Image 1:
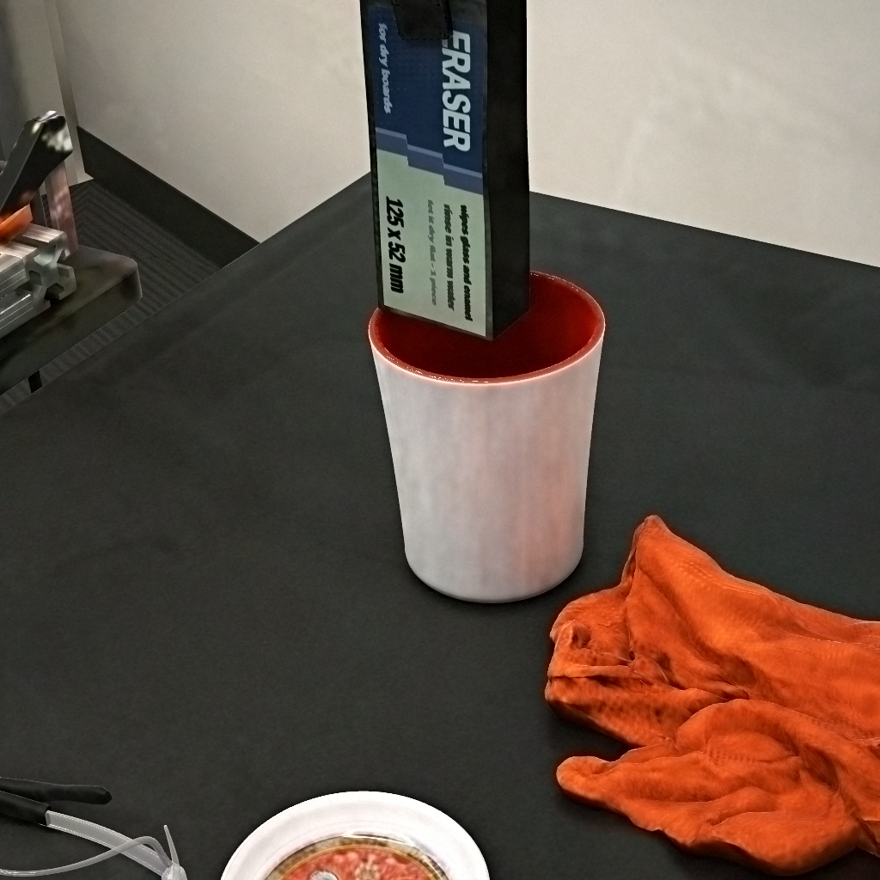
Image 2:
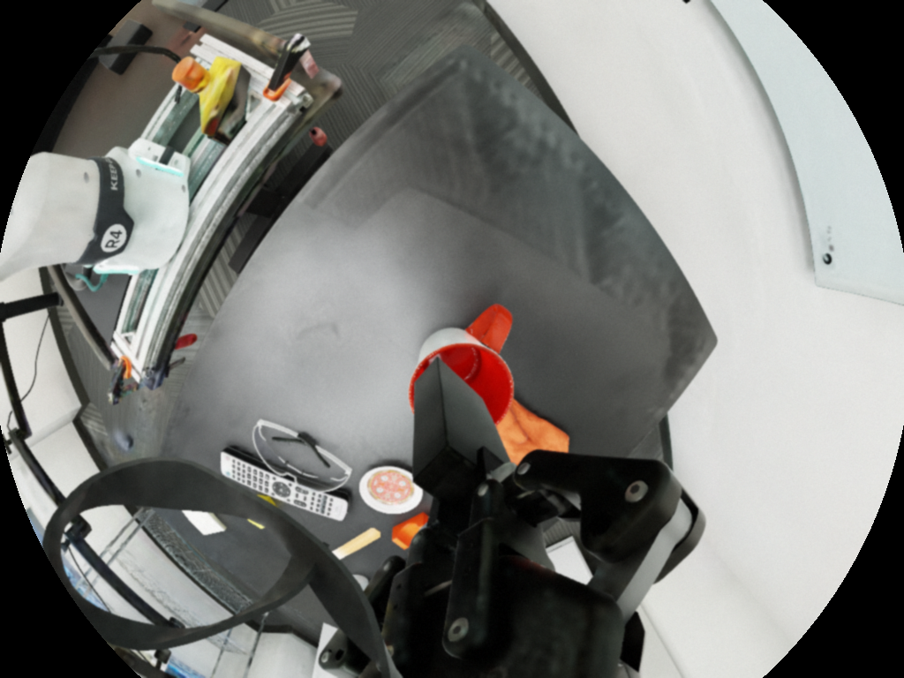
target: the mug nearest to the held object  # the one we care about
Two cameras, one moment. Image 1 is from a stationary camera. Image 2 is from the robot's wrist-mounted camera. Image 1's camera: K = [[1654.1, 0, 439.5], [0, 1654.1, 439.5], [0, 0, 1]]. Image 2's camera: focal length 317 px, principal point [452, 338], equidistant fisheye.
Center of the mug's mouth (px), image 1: [486, 320]
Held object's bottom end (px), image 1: [453, 309]
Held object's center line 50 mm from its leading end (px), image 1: [448, 189]
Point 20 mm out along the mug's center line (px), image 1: [484, 274]
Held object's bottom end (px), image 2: [448, 389]
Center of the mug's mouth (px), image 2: [462, 395]
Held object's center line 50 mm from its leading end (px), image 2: [455, 417]
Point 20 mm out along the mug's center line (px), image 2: [465, 405]
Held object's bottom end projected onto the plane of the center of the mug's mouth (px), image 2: [448, 388]
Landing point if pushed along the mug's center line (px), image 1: [453, 316]

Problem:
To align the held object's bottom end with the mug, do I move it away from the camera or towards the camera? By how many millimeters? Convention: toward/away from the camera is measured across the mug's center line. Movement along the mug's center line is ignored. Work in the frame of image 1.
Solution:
Towards, 4.5 mm

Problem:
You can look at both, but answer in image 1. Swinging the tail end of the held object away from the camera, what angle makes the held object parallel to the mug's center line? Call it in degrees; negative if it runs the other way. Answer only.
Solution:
0

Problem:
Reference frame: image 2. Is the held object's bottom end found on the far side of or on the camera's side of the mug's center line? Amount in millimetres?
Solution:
Camera's side, 9.1 mm

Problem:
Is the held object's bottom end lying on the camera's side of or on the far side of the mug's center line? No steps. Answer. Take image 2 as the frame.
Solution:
Camera's side
